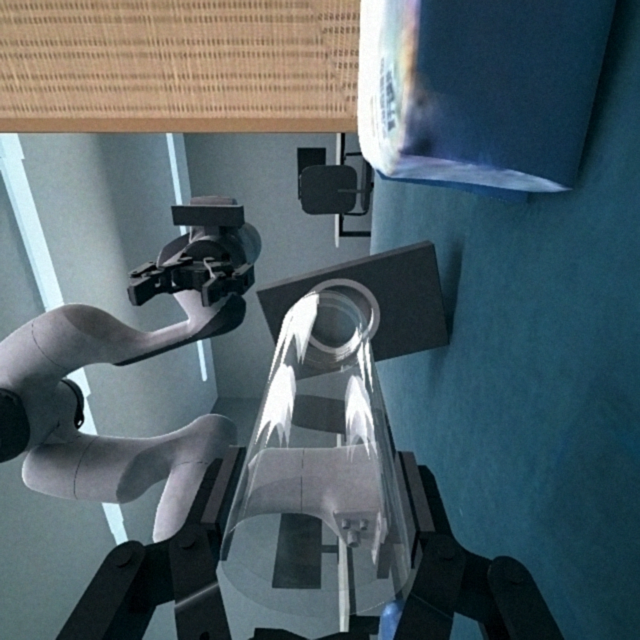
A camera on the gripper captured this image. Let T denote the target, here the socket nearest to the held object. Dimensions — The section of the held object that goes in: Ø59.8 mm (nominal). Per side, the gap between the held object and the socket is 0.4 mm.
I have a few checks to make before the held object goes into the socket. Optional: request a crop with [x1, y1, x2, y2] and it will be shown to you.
[80, 210, 450, 580]
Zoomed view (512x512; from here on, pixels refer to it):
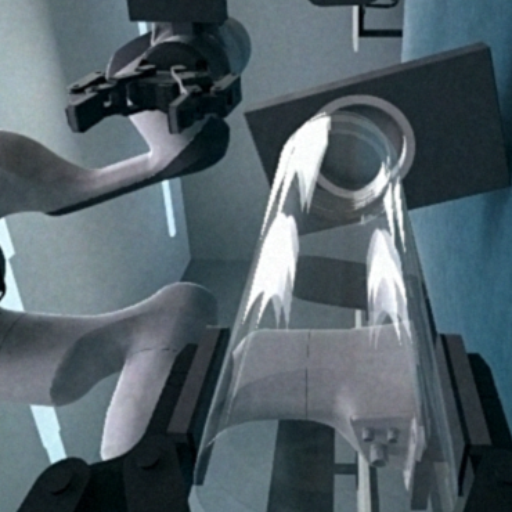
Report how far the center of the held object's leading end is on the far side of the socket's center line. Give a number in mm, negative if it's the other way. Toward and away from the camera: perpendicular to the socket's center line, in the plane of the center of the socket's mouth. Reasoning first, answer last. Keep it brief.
Leading end at [339, 155], socket at [358, 149]
Gap along the axis ≈ 21.4 mm
Pushed straight in, it lands at [339, 142]
Its miss has a component of 7.4 px toward the camera
Scale that way ≈ 1.44 px/mm
Offset = 7.4 / 1.44 = 5.1 mm
Answer: -5.1
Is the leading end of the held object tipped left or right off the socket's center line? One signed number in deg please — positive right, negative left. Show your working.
Leading end at [339, 155]
50 mm back along its center line: [337, 199]
If it were straight, that would be at [339, 193]
The difference has a component of 1.8 px left
At about 1.97 px/mm, that's 1.8 / 1.97 = 0.9 mm
Its tail end leans asin(0.9 / 50) = 1° that way, so its leading end points right
Answer: 1
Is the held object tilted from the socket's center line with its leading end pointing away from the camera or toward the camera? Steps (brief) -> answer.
If it were straight, the held object would be seen about 23° from end-on
It's seen about 27° from end-on
Its tail end leans 27 - 23 = 4° away from the camera, so its leading end points toward the camera
Answer: toward
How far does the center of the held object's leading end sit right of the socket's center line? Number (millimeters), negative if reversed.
-12.0
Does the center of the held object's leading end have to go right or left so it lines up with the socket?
right
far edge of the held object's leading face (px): [341, 196]
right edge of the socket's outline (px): [405, 147]
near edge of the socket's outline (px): [357, 104]
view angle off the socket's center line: 22°
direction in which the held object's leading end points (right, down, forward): [0.03, -0.44, 0.90]
